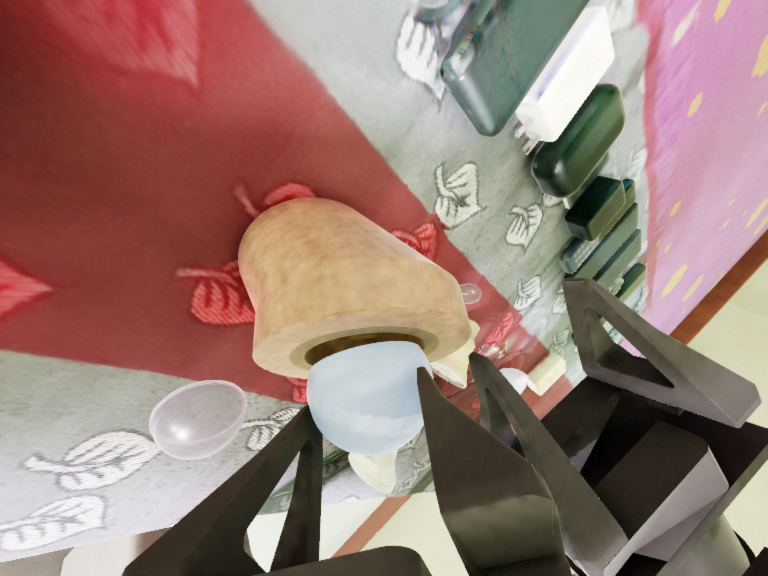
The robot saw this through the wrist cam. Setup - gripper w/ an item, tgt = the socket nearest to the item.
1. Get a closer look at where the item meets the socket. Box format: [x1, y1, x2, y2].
[250, 280, 470, 500]
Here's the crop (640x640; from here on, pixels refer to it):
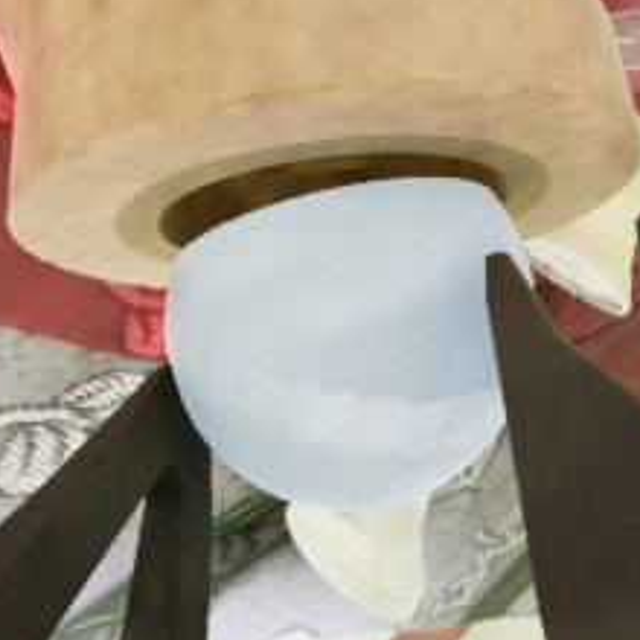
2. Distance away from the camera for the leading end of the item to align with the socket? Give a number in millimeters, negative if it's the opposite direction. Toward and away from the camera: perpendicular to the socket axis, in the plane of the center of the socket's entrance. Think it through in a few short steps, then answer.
Leading end at (338, 238), socket at (338, 215)
Gap along the axis ≈ 4.2 mm
Pushed straight in, it lands at (336, 214)
Its miss has a component of 0.8 px toward the camera
Scale that way ≈ 1.65 px/mm
Offset = 0.8 / 1.65 = 0.5 mm
Answer: 0.5
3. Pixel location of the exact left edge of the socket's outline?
(161, 236)
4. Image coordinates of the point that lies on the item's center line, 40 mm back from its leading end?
(389, 489)
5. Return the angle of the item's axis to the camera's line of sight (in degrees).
75°
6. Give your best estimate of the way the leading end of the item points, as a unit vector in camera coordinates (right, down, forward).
[-0.22, -0.86, 0.46]
